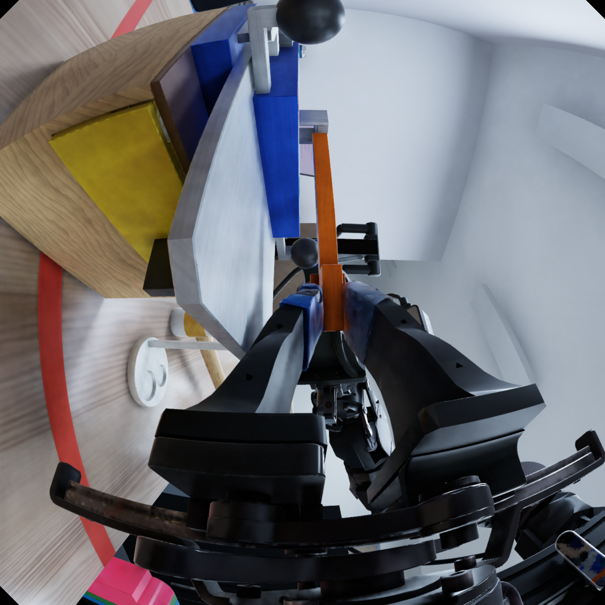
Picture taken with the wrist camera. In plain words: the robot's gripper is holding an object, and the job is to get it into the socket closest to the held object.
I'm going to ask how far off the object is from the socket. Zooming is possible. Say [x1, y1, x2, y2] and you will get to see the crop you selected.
[270, 90, 370, 190]
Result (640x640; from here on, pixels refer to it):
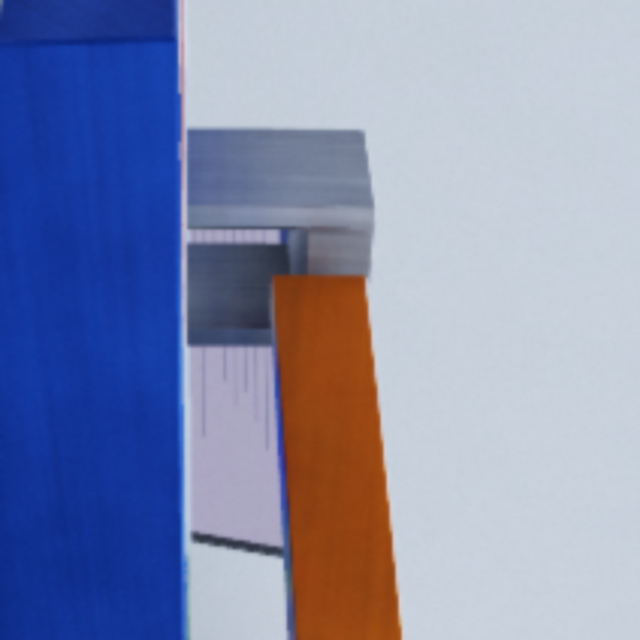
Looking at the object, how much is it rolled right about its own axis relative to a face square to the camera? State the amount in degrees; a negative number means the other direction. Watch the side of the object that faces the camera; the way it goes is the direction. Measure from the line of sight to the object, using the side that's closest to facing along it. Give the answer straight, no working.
5.4
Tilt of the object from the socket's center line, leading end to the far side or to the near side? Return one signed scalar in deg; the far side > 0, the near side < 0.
-16.2
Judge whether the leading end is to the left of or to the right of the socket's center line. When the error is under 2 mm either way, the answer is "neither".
Right
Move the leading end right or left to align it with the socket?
Left
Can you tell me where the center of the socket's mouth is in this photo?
(231, 277)
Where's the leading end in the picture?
(317, 290)
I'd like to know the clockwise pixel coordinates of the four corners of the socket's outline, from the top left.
(165, 232), (299, 232), (295, 321), (166, 320)
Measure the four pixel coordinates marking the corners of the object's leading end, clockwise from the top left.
(271, 272), (366, 272), (362, 308), (269, 308)
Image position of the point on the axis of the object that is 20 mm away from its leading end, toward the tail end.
(330, 476)
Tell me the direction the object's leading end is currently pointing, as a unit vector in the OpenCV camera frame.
[-0.03, -1.00, 0.09]
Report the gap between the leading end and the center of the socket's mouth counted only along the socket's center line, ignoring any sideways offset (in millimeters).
3.4
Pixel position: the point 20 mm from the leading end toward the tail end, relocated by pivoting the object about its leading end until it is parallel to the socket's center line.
(328, 431)
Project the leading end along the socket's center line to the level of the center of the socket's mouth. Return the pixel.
(315, 268)
